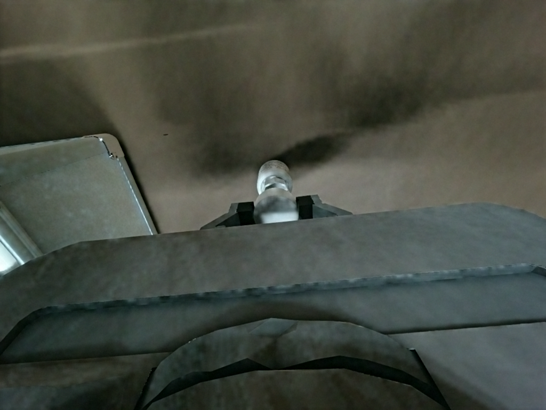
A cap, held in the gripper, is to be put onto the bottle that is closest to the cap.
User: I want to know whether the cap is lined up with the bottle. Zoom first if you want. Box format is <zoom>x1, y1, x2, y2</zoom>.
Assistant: <zoom>240, 140, 340, 240</zoom>
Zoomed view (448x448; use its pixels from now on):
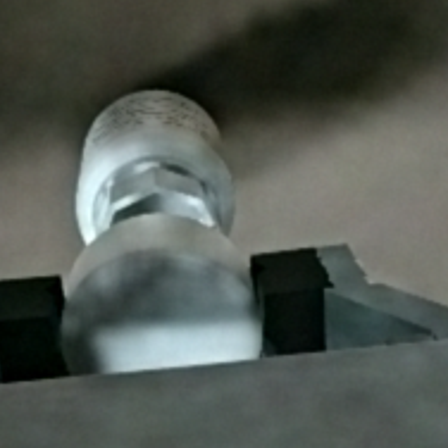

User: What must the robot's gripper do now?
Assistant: Shift the cap 4 mm away from the camera. Then guide it straight on.
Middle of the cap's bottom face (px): (160, 299)
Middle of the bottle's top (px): (157, 245)
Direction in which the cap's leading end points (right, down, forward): [0.00, -0.44, 0.90]
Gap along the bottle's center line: 30 mm
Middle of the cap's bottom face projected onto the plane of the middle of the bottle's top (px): (157, 226)
